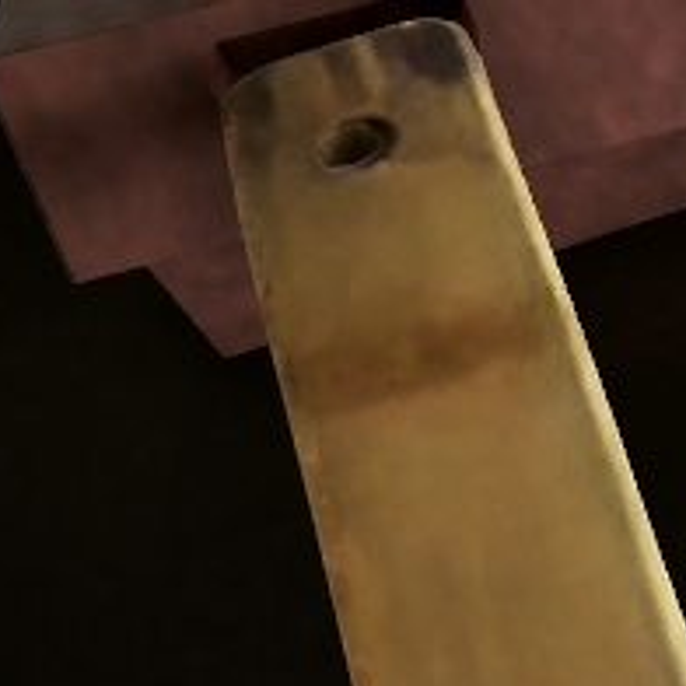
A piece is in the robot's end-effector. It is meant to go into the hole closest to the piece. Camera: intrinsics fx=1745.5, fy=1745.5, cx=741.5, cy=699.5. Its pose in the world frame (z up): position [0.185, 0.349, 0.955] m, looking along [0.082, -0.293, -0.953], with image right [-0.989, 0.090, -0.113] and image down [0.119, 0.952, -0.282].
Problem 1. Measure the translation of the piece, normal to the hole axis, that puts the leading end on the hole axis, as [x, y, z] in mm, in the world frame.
[0.1, 0.3, -0.4]
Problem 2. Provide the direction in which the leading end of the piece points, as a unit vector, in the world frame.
[0.24, -0.93, -0.28]
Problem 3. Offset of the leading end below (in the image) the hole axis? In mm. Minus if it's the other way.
-0.5
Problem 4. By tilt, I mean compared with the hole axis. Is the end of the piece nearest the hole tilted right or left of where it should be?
left
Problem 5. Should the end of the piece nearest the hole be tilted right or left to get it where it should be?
right
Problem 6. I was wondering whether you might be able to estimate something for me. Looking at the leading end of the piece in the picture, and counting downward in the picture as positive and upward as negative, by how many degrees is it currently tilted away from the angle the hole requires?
-18°
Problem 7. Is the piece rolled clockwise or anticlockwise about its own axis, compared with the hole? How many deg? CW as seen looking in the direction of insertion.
Anticlockwise, 3°
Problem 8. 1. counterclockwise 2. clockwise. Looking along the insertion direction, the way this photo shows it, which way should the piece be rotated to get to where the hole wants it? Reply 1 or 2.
2
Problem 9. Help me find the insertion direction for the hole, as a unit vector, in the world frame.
[0.22, -0.79, -0.57]
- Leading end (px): [345, 61]
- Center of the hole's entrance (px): [344, 58]
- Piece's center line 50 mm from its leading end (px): [446, 413]
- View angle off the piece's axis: 33°
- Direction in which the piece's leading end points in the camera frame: [-0.29, -0.77, 0.56]
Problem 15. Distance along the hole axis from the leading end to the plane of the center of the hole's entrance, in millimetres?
Hard to tell from nearly end-on: probably 0 to 19 mm. A side view would help.
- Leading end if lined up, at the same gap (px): [346, 66]
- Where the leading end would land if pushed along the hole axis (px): [344, 53]
